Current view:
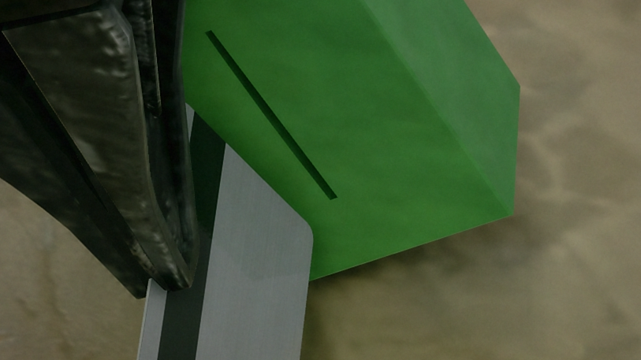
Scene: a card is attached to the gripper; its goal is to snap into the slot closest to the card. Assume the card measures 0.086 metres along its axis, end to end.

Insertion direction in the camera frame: [0.09, -0.68, 0.73]
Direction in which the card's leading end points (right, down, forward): [0.08, -0.80, 0.59]
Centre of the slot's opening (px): (272, 117)
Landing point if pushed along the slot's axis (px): (257, 115)
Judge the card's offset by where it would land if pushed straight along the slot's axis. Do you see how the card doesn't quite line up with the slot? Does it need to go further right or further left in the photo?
It needs to go further right.
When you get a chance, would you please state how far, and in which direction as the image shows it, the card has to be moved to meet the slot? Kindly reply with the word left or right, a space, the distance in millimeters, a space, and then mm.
right 3.4 mm
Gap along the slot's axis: 16.3 mm
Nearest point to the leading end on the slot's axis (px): (263, 168)
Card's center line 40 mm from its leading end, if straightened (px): (223, 302)
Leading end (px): (248, 166)
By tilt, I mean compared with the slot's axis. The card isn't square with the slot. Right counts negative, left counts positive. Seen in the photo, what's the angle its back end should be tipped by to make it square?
2°
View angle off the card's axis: 55°
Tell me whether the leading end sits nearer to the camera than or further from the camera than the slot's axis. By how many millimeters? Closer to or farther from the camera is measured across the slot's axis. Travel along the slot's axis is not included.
0.0 mm
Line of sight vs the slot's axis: 43°
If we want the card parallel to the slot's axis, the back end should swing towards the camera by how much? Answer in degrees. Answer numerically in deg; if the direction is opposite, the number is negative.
+10
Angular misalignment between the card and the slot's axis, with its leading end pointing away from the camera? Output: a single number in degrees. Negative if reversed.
-10
